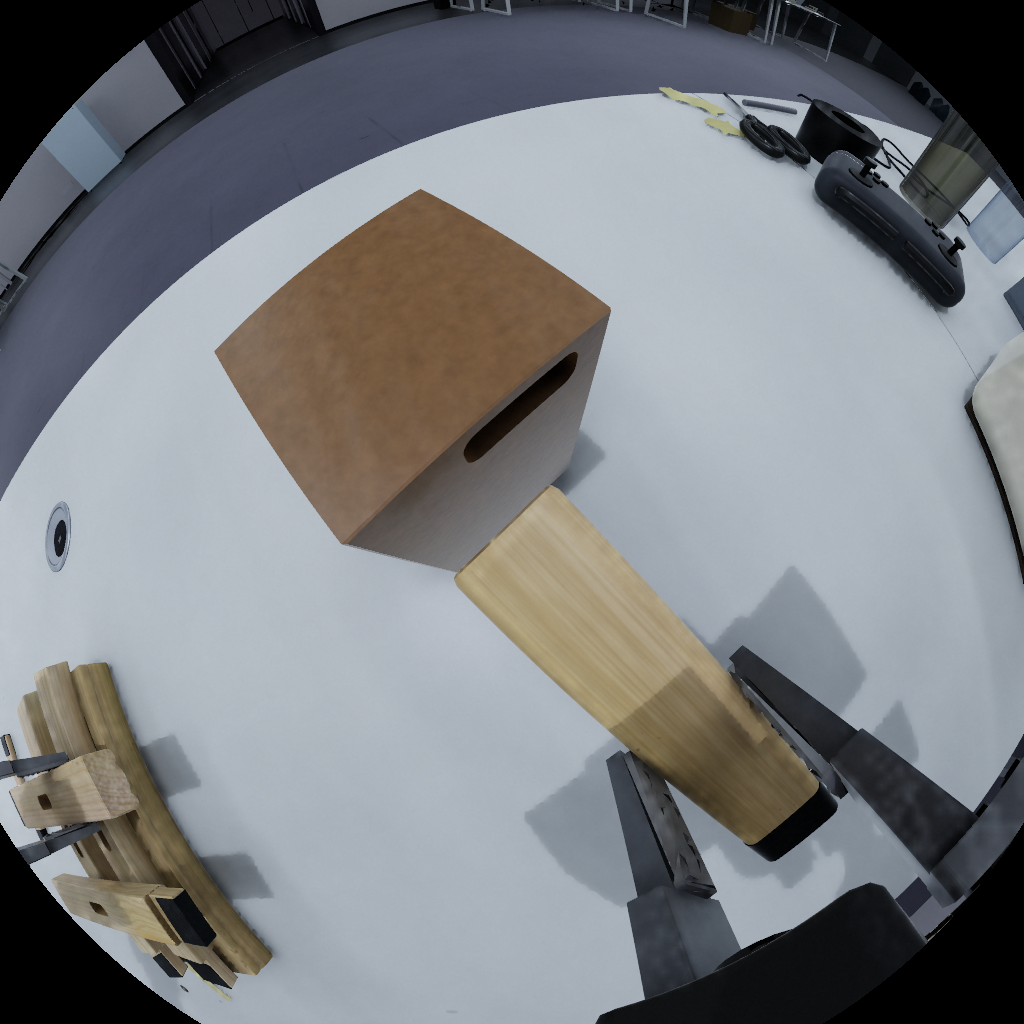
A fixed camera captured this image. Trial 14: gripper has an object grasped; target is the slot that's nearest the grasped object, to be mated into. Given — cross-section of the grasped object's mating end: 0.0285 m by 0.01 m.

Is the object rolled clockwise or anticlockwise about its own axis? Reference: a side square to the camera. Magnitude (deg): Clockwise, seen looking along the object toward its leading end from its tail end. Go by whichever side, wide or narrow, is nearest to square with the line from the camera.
Anticlockwise, 9 degrees
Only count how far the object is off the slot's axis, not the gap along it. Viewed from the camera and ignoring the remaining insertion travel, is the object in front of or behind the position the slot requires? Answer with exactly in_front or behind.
behind
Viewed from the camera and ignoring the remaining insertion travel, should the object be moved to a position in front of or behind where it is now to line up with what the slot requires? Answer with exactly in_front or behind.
in_front
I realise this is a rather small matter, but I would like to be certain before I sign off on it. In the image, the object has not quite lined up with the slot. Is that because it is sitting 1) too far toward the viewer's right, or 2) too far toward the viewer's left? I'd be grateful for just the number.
2
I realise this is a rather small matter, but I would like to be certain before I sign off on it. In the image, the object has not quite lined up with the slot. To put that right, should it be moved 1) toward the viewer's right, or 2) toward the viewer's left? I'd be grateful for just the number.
1
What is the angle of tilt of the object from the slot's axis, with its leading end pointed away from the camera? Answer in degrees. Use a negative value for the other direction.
-9
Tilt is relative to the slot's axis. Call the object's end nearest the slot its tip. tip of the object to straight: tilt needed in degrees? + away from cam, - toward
+9°
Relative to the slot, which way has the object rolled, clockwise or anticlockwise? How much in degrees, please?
Anticlockwise, 11 degrees
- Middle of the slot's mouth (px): (523, 406)
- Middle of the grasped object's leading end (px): (500, 530)
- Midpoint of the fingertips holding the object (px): (692, 723)
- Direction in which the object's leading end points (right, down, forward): [-0.70, -0.72, 0.02]
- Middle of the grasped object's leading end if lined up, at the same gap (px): (572, 453)
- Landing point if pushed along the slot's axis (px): (456, 485)
